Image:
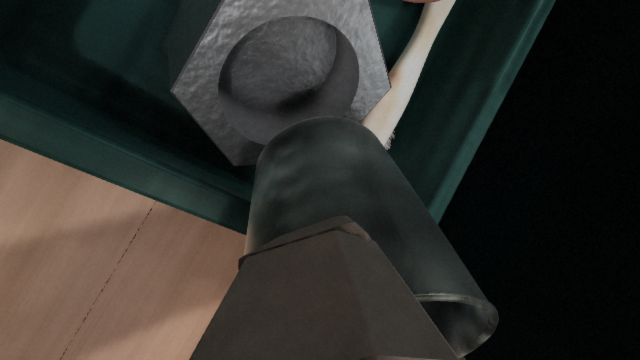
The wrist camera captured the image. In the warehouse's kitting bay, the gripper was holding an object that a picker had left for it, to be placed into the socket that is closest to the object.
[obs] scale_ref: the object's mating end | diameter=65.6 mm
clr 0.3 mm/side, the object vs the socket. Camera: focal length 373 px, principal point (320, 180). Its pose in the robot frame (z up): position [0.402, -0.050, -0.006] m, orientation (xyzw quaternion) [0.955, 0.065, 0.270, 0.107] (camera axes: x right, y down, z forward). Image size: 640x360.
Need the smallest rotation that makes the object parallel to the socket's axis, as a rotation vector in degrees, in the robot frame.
[-4, 5, 3]

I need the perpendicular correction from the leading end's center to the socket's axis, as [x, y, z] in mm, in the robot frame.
[-10.9, 13.5, 7.3]

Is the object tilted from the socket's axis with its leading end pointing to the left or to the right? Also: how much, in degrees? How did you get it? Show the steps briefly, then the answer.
Leading end at (319, 165)
20 mm back along its center line: (327, 200)
If it were straight, that would be at (333, 198)
The difference has a component of 6.4 px to the left
At about 2.5 px/mm, that's 6.4 / 2.5 = 2.6 mm
Its rear end leans asin(2.6 / 20) = 7° that way, so its leading end points to the right
Final answer: 7 degrees right

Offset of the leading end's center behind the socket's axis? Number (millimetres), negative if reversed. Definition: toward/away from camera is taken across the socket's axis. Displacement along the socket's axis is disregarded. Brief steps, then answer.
Leading end at (319, 165), socket at (291, 89)
Gap along the axis ≈ 32.4 mm
Pushed straight in, it lands at (300, 121)
Its miss has a component of 32.0 px away from the viewer
Scale that way ≈ 1.72 px/mm
Offset = 32.0 / 1.72 = 18.6 mm
Final answer: 18.6
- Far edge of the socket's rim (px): (313, 139)
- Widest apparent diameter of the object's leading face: 125 px
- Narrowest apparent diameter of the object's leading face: 88 px
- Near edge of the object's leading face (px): (298, 119)
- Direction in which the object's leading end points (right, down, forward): [-0.17, -0.73, 0.66]
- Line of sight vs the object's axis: 46 degrees
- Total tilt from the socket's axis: 7 degrees
